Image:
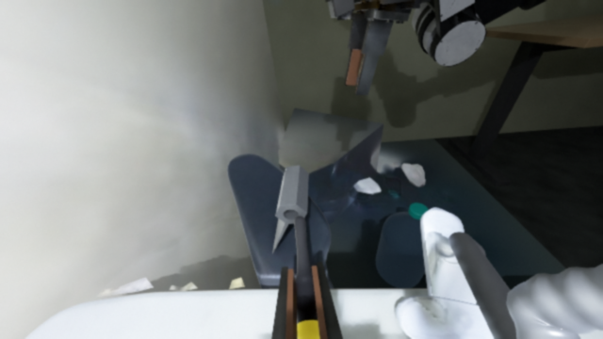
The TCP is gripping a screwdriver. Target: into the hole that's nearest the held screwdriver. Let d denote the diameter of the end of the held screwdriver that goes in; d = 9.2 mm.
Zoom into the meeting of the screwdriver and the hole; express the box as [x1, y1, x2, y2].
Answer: [250, 170, 350, 270]
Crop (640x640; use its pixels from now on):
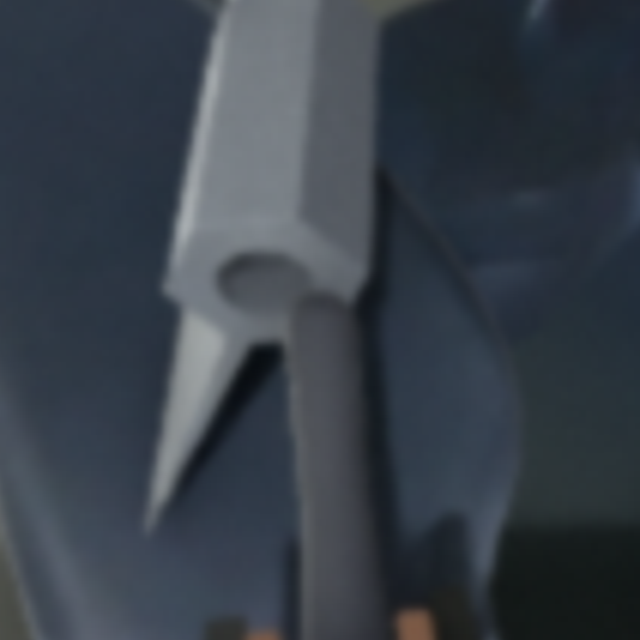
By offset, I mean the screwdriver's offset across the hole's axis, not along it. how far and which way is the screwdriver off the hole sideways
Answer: 7.0 mm right
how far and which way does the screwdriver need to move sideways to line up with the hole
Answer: 7.0 mm left
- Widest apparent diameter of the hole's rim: 101 px
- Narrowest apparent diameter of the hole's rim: 65 px
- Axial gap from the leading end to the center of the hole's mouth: 4.3 mm
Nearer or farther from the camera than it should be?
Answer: nearer
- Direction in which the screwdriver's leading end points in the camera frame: [-0.07, -0.62, 0.78]
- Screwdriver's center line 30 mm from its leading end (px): (338, 529)
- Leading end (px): (319, 302)
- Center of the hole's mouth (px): (265, 284)
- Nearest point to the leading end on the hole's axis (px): (262, 311)
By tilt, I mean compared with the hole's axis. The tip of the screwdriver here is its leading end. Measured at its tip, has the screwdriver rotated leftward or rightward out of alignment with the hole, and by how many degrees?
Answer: Leftward, 7°
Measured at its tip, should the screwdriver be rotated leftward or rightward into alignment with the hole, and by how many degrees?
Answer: Rightward, 7°
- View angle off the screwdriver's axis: 52 degrees
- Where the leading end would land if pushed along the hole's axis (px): (321, 275)
